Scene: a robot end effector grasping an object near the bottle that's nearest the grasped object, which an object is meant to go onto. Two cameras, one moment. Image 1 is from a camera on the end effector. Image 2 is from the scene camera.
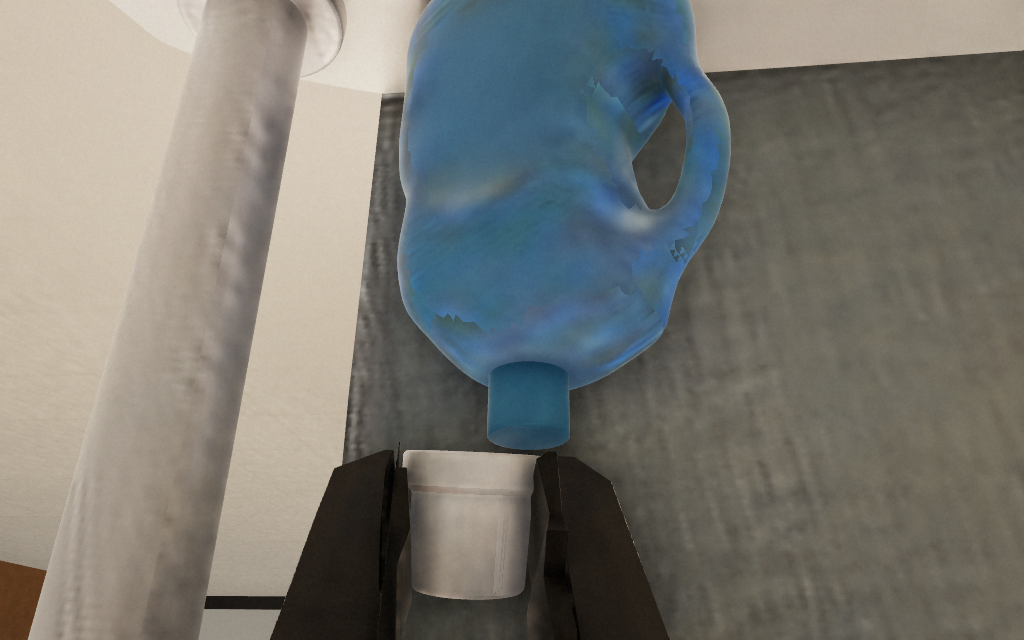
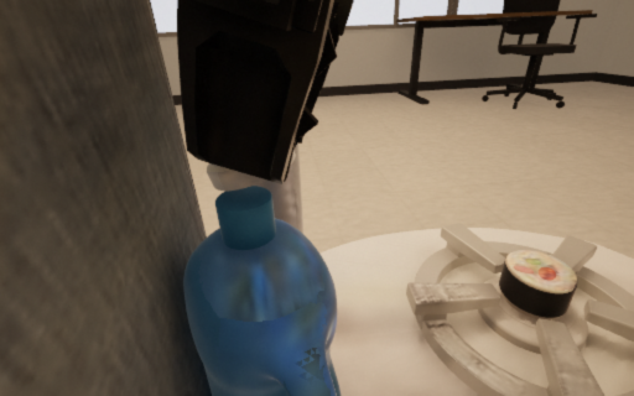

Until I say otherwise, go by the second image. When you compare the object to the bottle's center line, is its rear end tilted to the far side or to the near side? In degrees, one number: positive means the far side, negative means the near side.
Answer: 5
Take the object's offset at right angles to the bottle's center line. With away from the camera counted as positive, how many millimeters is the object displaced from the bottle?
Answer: 9.0 mm
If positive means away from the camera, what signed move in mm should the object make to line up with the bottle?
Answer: -9.0 mm
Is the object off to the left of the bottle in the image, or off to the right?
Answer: It's off to the right.
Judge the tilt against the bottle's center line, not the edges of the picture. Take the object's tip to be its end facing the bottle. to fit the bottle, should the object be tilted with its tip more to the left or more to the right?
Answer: left
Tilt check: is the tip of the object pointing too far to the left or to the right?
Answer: right
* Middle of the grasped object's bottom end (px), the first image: (474, 453)
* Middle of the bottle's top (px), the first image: (528, 438)
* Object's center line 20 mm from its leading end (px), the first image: (468, 569)
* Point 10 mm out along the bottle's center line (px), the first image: (528, 492)
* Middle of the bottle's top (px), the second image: (243, 196)
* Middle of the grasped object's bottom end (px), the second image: (255, 170)
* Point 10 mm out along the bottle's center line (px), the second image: (238, 162)
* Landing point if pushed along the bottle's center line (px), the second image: (256, 181)
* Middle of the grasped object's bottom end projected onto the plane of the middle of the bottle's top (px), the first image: (475, 433)
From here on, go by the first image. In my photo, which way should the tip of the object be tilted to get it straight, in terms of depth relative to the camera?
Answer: Away from the camera
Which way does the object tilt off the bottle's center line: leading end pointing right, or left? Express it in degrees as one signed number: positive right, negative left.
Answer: 1
